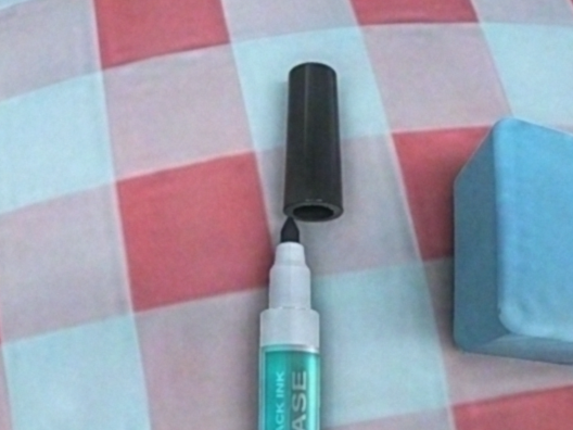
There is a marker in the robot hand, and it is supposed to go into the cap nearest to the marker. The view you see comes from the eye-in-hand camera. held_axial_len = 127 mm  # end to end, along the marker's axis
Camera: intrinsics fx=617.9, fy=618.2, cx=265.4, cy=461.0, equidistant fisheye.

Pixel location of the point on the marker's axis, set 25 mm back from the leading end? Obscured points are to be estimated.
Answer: [289, 308]
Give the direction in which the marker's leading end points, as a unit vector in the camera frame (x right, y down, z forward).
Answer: [0.01, -1.00, -0.03]
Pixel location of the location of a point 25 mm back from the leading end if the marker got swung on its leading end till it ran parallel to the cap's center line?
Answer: [288, 308]
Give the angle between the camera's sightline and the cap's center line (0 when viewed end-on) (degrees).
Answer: 69 degrees
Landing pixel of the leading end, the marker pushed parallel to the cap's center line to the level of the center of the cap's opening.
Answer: [290, 212]
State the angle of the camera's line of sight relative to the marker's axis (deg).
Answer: 69 degrees
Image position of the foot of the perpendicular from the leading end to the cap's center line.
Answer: [313, 217]
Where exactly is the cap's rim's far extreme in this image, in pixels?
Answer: [312, 219]
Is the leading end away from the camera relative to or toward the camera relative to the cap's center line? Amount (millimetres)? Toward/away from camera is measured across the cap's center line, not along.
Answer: away, 0.1 mm
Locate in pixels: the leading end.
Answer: [290, 217]
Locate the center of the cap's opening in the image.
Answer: [313, 212]
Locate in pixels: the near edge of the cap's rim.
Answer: [313, 205]
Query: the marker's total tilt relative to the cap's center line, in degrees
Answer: 1 degree
